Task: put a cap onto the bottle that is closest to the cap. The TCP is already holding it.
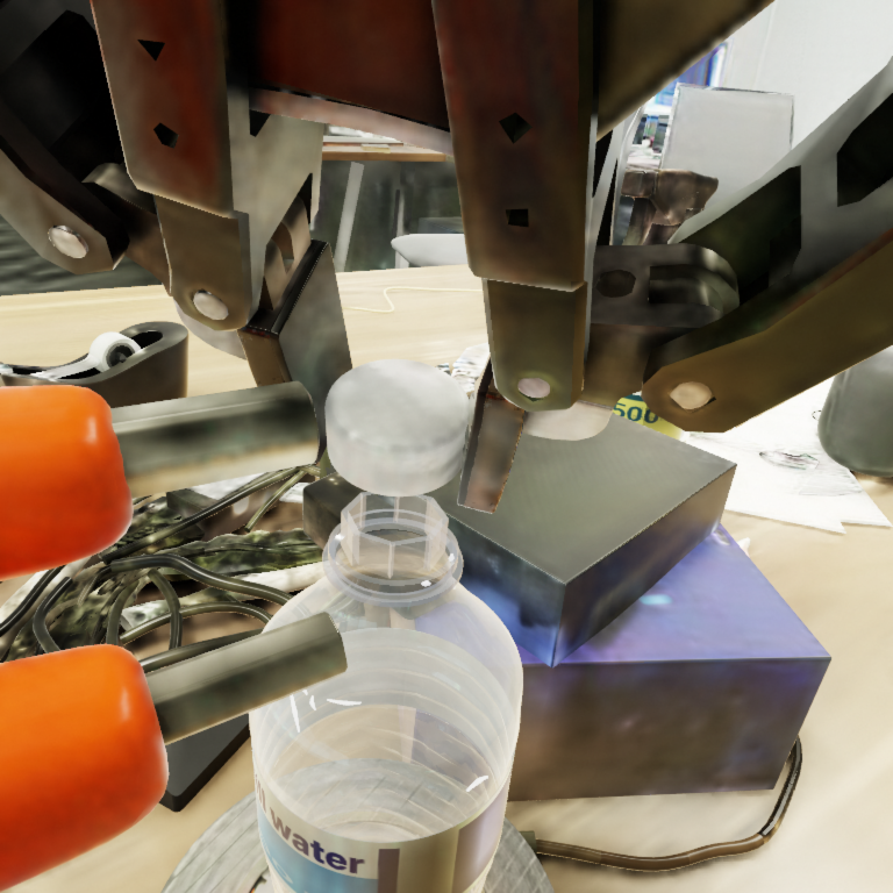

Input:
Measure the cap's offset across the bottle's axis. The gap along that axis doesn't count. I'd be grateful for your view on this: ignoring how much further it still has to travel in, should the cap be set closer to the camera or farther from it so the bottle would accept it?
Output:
farther
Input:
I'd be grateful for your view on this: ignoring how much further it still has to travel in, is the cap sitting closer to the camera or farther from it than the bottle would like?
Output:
closer
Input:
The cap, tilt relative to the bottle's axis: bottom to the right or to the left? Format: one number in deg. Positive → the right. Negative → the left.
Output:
-1
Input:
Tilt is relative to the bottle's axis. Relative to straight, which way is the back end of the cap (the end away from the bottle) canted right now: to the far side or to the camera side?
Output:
Camera side
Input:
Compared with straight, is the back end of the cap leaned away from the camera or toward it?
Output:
Toward the camera
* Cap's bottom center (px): (397, 444)
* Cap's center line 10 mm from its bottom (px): (400, 404)
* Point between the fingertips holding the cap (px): (401, 444)
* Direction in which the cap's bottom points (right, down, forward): [-0.11, 0.72, 0.68]
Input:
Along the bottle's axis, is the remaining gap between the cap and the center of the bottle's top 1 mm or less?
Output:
No
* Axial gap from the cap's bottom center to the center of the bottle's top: 18 mm
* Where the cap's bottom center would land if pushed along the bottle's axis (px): (392, 522)
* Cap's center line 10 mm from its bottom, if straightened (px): (400, 395)
